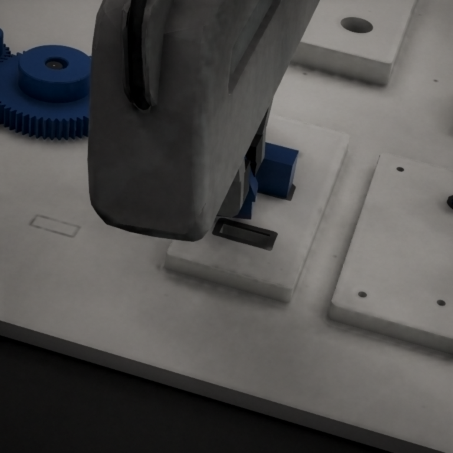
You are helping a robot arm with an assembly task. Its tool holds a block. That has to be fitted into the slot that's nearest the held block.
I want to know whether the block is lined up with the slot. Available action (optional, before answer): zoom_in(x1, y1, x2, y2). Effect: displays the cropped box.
zoom_in(150, 120, 290, 260)
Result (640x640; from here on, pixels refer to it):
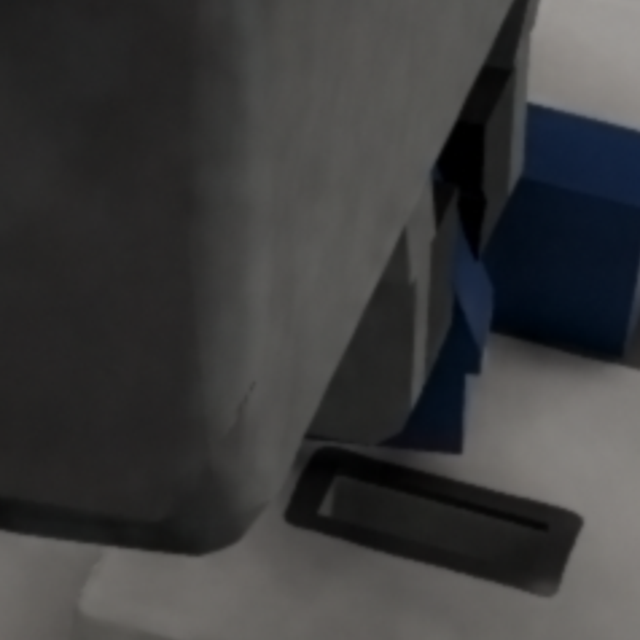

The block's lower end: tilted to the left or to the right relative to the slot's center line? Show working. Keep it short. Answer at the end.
Lower end at [359, 421]
10 mm back along its center line: [362, 328]
If it were straight, that would be at [374, 329]
The difference has a component of 11.3 px to the left
At about 11.65 px/mm, that's 11.3 / 11.65 = 1.0 mm
Its rear end leans asin(1.0 / 10) = 6° that way, so its lower end points to the right
Answer: Right

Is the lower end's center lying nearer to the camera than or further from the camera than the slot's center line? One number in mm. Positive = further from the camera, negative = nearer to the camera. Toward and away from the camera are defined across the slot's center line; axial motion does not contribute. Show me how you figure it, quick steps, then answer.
Lower end at [359, 421], slot at [433, 519]
Gap along the axis ≈ 4.1 mm
Pushed straight in, it lands at [353, 458]
Its miss has a component of 46.3 px further from the camera
Scale that way ≈ 6.99 px/mm
Offset = 46.3 / 6.99 = 6.6 mm
Answer: 6.6

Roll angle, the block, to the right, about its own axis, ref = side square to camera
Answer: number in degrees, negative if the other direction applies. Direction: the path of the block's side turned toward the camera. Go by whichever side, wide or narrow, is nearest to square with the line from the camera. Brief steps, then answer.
Across its lower end, its midline runs from [253, 411] to [466, 432]
Square to the camera, that would run from [252, 418] to [466, 425]
So it's rolled about 6° to the left
Answer: -6

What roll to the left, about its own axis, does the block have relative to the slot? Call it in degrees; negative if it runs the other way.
-9

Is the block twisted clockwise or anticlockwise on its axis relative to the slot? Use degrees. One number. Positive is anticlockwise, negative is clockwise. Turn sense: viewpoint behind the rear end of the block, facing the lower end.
9

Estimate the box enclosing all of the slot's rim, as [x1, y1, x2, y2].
[313, 465, 552, 574]

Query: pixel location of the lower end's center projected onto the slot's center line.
[439, 481]
